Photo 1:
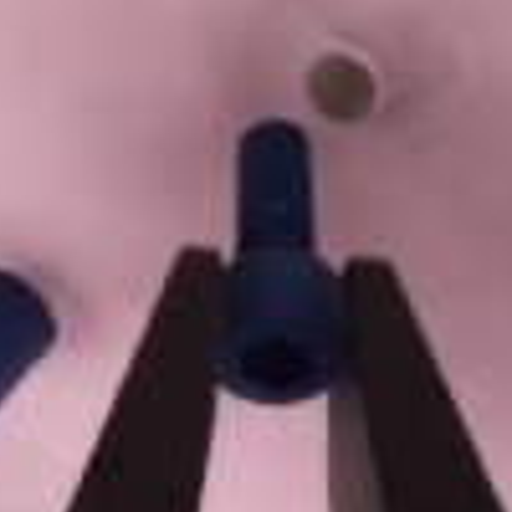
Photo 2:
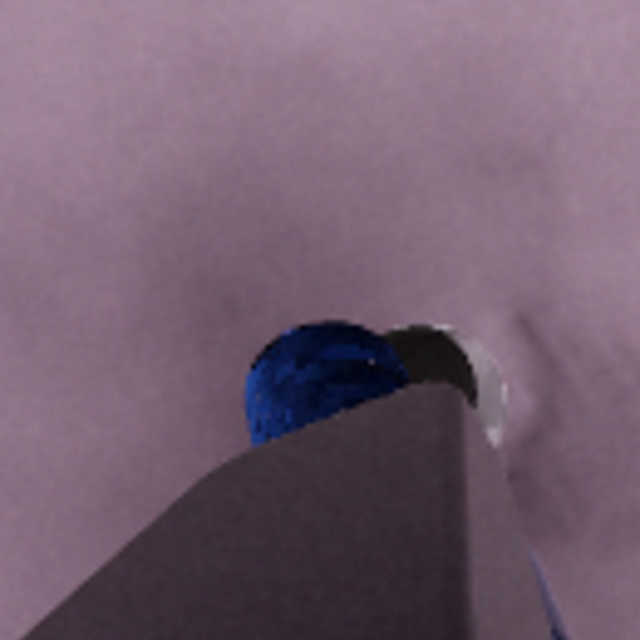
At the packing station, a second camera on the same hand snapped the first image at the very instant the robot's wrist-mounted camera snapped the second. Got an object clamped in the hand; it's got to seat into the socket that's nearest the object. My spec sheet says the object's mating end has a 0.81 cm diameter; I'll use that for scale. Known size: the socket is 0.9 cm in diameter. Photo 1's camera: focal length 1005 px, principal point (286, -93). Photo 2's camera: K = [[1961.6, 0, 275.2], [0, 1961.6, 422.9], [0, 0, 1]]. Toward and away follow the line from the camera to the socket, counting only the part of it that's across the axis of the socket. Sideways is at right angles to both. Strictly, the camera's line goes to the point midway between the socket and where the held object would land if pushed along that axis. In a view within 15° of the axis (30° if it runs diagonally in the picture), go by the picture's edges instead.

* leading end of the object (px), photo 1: (273, 143)
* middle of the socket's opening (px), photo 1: (340, 89)
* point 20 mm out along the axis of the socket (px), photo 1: (276, 181)
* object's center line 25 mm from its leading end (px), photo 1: (277, 334)
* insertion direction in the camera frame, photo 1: [0.37, -0.31, 0.87]
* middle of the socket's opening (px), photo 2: (421, 409)
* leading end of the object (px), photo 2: (324, 388)
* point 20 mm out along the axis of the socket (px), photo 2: (458, 440)
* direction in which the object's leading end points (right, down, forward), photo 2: [-0.12, -0.48, 0.87]
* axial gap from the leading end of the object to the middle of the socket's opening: 9 mm
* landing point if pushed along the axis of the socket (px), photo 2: (319, 379)
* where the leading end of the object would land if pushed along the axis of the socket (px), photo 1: (302, 104)
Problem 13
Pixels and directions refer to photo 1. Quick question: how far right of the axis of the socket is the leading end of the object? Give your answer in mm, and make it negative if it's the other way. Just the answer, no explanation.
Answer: -3
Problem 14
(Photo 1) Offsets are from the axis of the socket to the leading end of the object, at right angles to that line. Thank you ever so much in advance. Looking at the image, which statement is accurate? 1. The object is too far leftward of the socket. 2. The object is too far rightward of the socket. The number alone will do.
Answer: 1
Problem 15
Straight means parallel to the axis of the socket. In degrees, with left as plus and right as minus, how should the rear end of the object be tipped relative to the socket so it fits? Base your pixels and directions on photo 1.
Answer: +25°
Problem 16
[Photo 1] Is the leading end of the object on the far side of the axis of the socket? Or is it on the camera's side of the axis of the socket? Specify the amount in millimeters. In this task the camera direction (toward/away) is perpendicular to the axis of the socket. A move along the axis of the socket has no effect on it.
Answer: far side, 5 mm
